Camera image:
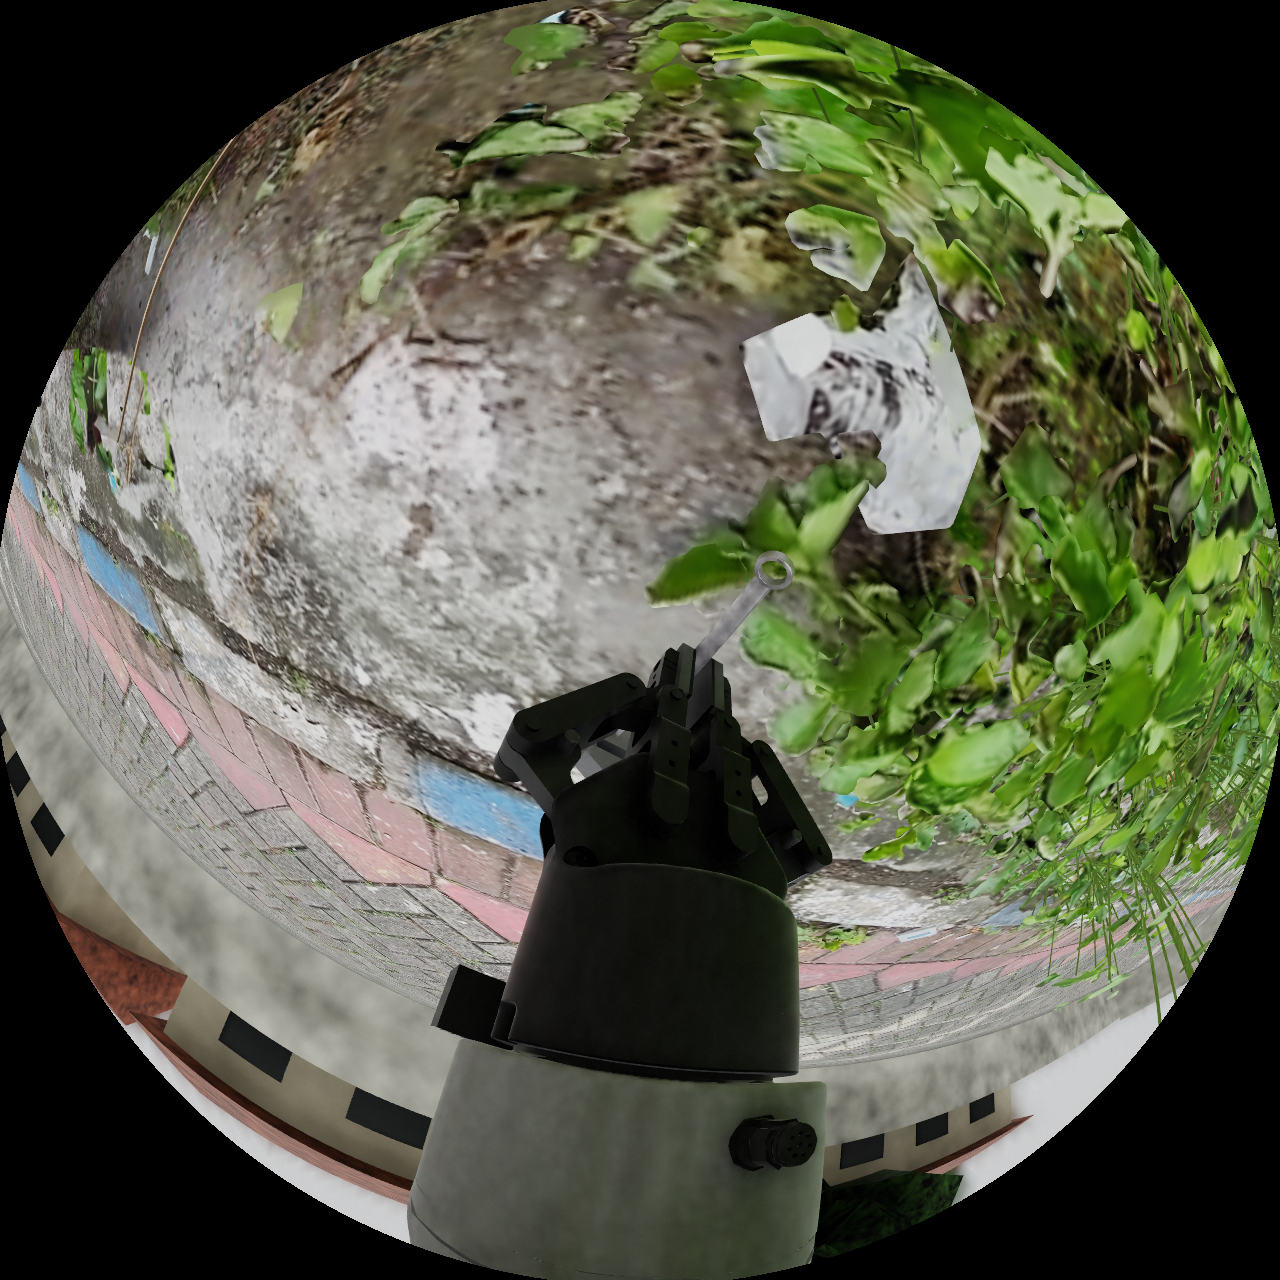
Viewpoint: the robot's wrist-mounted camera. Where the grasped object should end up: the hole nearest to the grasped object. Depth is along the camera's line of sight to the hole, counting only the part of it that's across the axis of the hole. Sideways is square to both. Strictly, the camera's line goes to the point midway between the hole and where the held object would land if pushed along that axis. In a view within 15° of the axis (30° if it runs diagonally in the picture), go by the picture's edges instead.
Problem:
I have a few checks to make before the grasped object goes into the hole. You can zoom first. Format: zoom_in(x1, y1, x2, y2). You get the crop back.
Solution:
zoom_in(560, 710, 660, 810)
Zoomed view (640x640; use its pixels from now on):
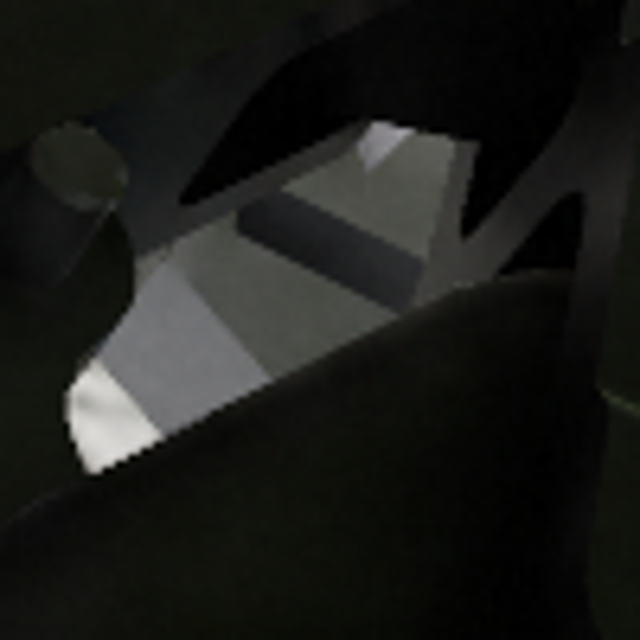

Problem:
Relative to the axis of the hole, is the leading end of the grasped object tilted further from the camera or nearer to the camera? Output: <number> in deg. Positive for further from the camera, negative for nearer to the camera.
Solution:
5

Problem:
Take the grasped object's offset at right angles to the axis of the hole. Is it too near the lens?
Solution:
Yes

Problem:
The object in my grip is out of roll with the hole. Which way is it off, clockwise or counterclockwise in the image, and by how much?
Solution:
Clockwise, by 11°.

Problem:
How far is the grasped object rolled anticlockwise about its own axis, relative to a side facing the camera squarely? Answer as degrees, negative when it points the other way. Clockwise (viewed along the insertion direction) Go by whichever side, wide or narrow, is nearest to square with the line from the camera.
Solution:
10

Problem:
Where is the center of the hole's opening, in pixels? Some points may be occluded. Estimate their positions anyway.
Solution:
(361, 262)

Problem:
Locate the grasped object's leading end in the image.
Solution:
(424, 193)

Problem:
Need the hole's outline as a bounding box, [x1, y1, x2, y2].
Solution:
[231, 172, 486, 351]

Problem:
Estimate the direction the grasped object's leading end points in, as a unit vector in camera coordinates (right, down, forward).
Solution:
[-0.45, 0.64, 0.63]

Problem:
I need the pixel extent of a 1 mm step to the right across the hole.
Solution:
10.2

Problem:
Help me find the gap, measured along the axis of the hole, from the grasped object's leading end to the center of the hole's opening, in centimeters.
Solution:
1.51 cm

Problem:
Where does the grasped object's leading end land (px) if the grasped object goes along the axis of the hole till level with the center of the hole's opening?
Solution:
(350, 274)
